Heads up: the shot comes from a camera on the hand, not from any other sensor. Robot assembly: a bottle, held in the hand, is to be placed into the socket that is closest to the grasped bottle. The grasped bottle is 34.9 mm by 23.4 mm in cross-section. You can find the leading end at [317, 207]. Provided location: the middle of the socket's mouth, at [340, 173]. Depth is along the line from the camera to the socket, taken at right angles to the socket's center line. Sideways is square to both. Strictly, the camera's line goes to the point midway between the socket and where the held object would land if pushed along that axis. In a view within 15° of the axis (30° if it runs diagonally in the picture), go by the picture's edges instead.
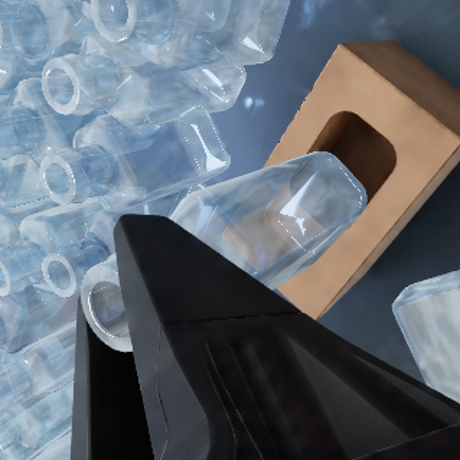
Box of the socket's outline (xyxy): [290, 111, 396, 231]
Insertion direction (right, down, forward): [0.47, -0.27, 0.84]
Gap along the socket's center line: 10.6 mm
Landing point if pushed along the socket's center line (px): [331, 198]
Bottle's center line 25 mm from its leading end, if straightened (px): [276, 231]

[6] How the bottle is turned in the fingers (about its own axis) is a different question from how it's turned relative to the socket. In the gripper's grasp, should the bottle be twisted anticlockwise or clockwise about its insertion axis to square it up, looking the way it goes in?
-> Anticlockwise

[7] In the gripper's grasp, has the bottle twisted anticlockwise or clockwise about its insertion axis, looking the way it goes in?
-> Clockwise

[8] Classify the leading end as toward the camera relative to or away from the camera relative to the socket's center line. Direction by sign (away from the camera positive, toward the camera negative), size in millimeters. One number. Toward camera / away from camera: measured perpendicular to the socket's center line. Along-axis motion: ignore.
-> 6.9

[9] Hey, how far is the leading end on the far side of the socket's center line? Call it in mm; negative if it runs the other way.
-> 6.9

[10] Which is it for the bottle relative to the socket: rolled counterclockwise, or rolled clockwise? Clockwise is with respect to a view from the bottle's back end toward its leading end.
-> Clockwise

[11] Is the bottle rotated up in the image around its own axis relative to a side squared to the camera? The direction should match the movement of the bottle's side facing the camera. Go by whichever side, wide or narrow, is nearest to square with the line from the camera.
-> Yes

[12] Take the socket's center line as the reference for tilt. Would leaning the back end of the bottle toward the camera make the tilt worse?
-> No

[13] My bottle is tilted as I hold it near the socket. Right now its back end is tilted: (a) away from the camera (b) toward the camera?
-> a
